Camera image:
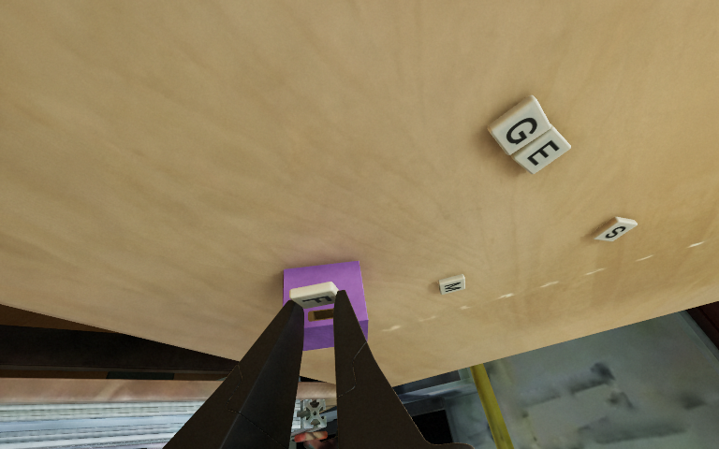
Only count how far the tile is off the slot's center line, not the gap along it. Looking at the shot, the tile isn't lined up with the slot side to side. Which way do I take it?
Right
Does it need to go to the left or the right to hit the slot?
right
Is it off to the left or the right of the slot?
left
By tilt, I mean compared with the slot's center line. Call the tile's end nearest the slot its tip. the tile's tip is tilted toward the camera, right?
no
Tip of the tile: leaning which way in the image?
Right
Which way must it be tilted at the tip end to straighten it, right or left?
left
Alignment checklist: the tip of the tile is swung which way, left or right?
right
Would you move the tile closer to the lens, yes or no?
No
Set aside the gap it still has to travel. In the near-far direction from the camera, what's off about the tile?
It's too near the camera.
